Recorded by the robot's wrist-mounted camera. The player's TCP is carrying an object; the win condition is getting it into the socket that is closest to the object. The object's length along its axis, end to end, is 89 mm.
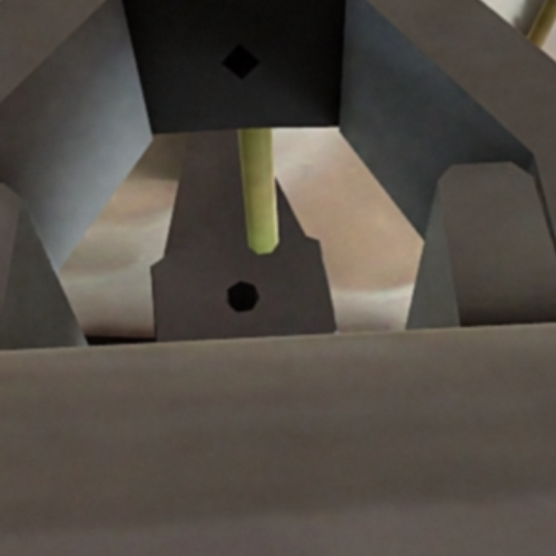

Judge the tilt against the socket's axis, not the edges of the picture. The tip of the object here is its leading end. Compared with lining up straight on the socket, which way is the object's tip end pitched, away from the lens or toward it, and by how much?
Toward the lens, 5°
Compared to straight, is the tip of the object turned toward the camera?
Yes
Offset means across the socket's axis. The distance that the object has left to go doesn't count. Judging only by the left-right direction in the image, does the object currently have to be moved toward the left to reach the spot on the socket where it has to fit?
Yes
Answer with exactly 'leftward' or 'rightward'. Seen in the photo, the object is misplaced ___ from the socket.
rightward
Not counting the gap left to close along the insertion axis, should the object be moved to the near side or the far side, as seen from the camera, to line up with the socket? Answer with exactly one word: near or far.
far
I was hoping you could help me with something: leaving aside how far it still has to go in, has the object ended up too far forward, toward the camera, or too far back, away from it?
forward
